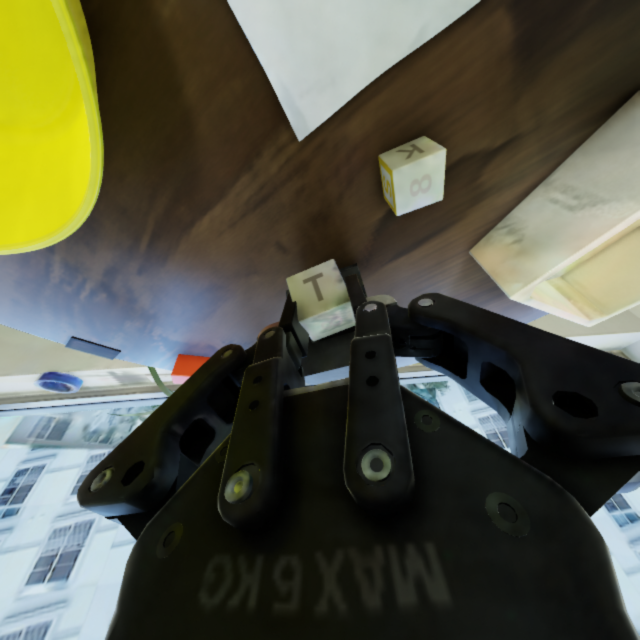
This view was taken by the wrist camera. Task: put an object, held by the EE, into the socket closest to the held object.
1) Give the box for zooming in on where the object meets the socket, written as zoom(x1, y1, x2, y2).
zoom(280, 260, 400, 380)
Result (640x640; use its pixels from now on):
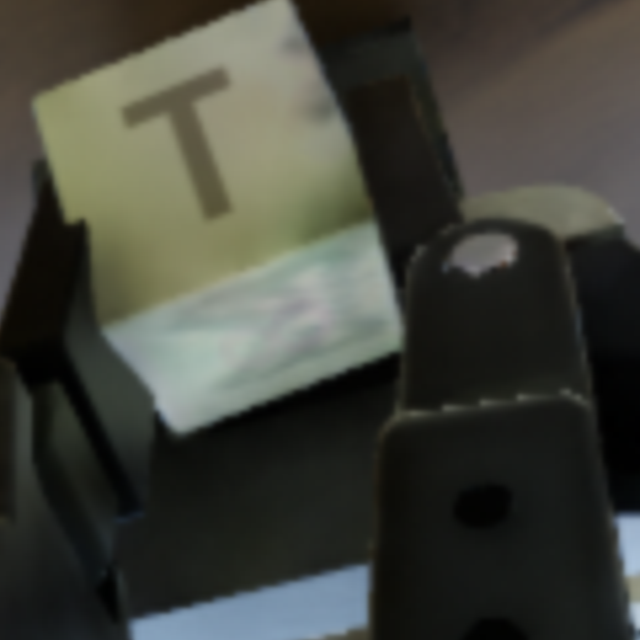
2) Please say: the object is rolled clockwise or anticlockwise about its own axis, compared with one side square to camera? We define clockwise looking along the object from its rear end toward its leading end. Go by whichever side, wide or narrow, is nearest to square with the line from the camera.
Clockwise
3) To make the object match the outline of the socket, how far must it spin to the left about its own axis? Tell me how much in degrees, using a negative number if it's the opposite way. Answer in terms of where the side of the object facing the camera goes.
8
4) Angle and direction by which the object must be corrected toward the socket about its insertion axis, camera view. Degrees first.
8° clockwise
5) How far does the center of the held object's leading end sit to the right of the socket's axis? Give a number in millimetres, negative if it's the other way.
-1.0
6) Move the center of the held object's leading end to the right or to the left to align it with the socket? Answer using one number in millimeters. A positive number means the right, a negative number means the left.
1.0
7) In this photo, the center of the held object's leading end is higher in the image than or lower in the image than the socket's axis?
Lower
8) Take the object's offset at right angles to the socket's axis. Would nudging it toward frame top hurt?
No
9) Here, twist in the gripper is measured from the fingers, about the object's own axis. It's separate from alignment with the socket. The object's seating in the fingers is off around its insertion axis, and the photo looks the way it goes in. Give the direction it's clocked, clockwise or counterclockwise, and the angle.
counterclockwise, 9°
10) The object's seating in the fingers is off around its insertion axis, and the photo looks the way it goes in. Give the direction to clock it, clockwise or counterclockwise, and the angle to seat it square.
clockwise, 9°
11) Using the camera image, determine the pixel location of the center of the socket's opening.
(277, 281)
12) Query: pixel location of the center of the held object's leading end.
(256, 286)
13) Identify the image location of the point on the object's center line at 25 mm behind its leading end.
(204, 177)
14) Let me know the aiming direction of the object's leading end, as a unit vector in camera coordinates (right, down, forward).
[0.25, 0.43, 0.87]
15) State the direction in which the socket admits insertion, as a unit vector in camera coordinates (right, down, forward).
[0.33, 0.39, 0.86]
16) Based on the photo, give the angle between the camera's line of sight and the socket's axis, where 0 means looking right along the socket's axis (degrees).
30°
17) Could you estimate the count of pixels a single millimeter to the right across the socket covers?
7.6
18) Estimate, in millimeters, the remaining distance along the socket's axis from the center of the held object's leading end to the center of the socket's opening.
5.9 mm
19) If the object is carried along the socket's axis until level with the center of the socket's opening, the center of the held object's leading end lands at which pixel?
(270, 306)
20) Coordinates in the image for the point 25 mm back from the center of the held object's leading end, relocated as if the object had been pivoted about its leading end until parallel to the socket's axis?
(185, 187)
